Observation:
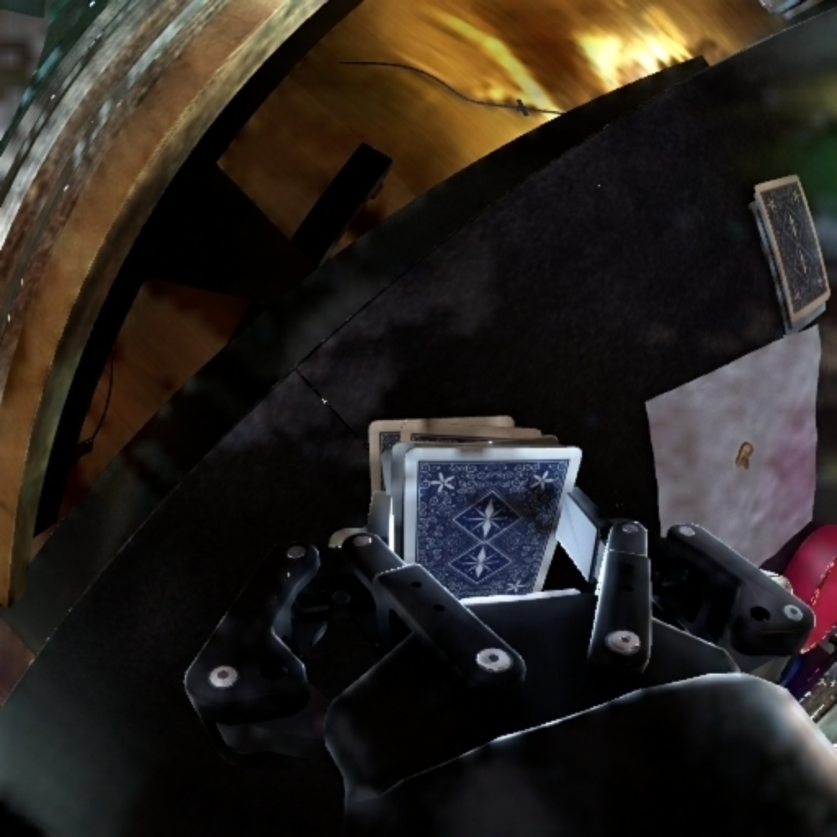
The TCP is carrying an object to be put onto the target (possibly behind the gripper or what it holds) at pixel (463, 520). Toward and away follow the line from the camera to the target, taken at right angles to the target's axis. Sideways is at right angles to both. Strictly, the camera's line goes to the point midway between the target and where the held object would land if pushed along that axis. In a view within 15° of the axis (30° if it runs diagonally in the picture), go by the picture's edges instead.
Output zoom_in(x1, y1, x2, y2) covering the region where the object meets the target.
zoom_in(270, 360, 650, 740)
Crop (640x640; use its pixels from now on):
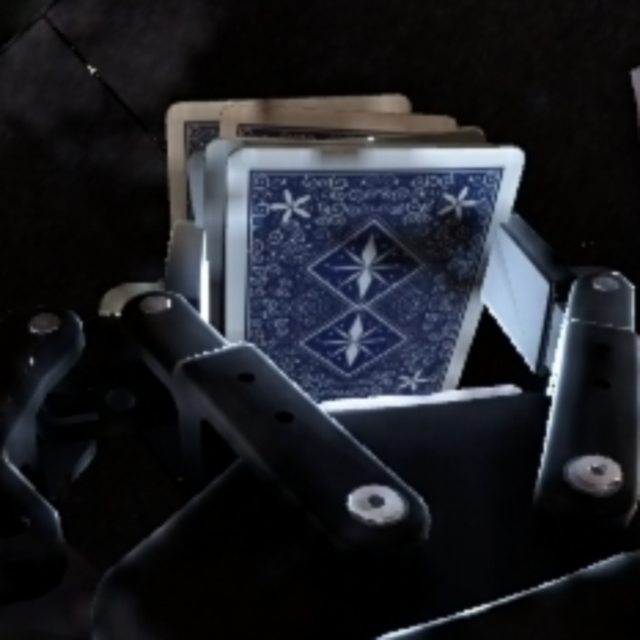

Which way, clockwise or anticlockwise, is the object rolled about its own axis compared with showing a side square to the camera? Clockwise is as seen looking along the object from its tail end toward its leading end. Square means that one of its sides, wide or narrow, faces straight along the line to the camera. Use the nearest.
Clockwise

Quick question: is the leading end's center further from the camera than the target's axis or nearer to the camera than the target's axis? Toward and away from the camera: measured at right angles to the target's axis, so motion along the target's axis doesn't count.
Nearer

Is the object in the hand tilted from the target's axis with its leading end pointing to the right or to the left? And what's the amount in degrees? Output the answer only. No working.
Right, 11.9°

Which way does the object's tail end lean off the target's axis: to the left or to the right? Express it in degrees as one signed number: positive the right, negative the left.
-11.9

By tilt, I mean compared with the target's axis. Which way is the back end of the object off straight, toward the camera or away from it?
Away from the camera, by 12.8°.

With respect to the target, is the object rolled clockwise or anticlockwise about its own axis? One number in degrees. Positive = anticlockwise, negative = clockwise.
6.2

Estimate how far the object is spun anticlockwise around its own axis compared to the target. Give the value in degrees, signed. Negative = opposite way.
6.2
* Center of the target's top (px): (326, 269)
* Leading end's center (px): (339, 292)
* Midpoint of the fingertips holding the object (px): (345, 243)
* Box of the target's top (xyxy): [199, 102, 460, 403]
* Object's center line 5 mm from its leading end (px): (342, 307)
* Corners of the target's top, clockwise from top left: (220, 102), (460, 116), (408, 398), (199, 403)
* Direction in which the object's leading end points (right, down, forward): [-0.02, -0.48, 0.88]
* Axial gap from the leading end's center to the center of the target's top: 21.7 mm
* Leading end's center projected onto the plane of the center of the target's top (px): (321, 256)
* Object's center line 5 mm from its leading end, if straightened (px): (344, 302)
